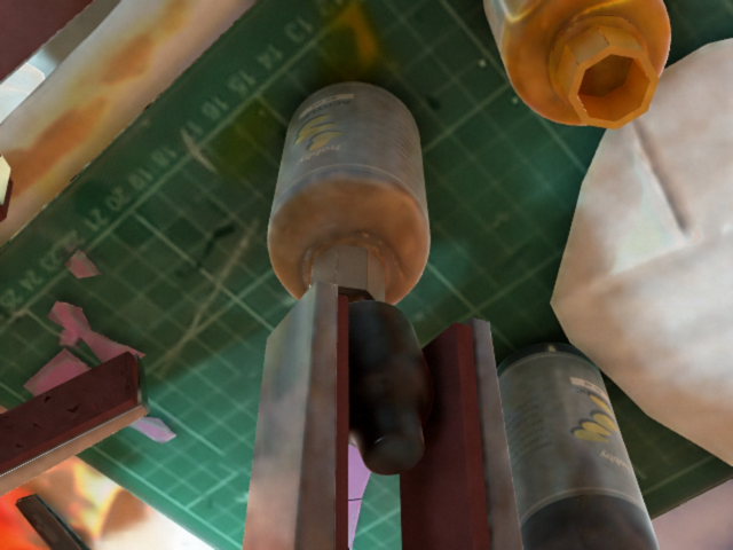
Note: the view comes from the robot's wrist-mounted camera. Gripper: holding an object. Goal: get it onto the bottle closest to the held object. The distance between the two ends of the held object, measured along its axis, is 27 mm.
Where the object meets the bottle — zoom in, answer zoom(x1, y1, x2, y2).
zoom(220, 250, 460, 490)
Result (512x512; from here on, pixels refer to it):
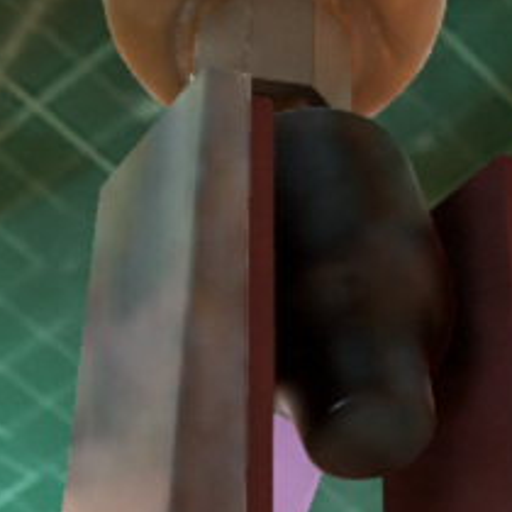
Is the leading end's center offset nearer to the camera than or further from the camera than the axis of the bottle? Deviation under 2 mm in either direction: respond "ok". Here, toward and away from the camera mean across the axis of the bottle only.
ok
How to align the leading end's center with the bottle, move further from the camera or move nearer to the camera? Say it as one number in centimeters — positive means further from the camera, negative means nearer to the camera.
-0.13
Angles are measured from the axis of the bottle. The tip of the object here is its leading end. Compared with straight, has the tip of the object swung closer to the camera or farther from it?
closer
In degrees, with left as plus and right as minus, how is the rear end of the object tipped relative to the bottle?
-12°
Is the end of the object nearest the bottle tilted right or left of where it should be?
left
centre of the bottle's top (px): [266, 147]
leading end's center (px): [299, 196]
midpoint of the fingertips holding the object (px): [333, 182]
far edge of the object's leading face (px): [294, 281]
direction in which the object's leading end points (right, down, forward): [-0.20, -0.58, 0.79]
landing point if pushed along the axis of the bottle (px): [300, 161]
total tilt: 12°
